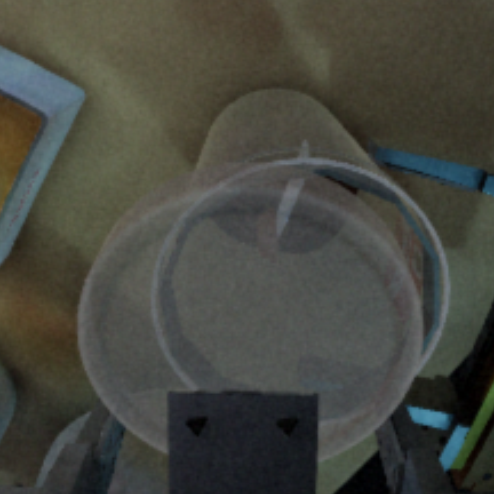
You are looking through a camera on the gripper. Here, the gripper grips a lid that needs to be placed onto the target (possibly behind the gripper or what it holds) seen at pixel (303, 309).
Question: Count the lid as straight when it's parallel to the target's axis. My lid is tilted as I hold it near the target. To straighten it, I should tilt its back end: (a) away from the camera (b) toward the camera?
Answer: b

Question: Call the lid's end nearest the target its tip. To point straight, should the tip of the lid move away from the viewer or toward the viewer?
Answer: away

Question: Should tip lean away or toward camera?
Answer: away

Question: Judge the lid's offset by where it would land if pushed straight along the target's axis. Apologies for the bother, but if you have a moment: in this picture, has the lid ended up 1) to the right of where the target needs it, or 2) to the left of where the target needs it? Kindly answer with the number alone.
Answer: 2

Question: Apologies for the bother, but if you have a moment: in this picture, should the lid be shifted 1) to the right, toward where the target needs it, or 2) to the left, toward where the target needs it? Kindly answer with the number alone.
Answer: 1

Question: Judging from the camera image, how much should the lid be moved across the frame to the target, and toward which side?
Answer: 16 mm toward the right

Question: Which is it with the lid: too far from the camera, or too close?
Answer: Too close to the camera, 3 mm.

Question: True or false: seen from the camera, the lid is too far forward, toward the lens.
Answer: True

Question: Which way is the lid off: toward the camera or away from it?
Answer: Toward the camera, 3 mm.

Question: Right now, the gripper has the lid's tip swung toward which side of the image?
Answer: Right

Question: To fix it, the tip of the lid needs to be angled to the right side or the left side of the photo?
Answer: It needs to be angled to the left side.

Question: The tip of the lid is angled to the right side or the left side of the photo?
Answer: It is angled to the right side.
